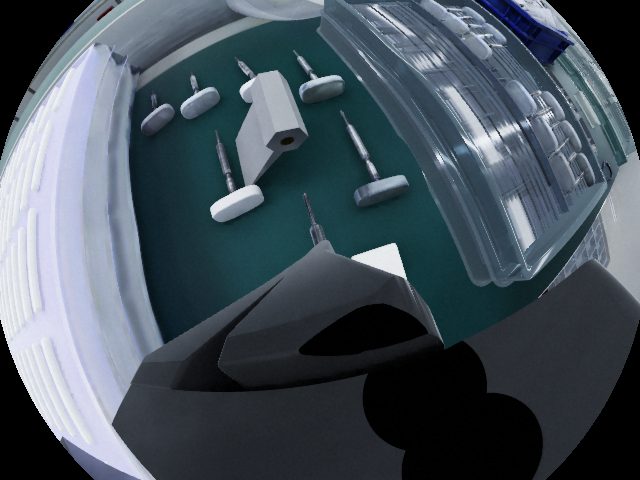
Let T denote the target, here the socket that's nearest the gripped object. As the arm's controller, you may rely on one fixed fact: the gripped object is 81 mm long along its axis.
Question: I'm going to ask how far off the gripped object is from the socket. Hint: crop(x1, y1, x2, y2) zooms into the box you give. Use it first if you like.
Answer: crop(210, 100, 380, 270)
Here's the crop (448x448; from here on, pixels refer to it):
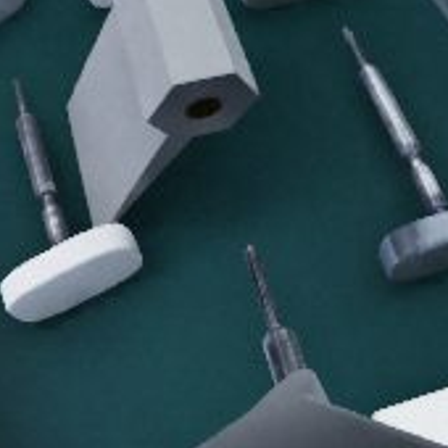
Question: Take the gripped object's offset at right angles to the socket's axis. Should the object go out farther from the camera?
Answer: No
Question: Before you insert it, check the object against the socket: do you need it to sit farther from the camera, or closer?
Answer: Closer
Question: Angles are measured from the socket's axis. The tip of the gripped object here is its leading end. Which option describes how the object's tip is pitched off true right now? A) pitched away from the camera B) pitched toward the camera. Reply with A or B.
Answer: A
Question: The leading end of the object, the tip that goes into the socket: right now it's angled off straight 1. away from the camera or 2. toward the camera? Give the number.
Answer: 1
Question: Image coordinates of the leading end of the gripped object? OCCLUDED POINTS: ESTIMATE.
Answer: (249, 246)
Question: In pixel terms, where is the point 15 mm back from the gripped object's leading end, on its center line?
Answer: (271, 316)
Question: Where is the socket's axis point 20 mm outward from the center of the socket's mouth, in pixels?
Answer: (231, 192)
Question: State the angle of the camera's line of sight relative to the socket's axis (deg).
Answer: 57°
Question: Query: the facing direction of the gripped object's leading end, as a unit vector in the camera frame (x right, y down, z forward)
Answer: [-0.29, -0.90, 0.31]
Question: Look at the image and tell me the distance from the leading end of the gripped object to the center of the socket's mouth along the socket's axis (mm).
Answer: 30.1 mm
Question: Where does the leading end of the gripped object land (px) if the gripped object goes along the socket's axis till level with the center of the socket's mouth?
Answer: (206, 117)
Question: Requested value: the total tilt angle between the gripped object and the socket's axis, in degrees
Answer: 12°
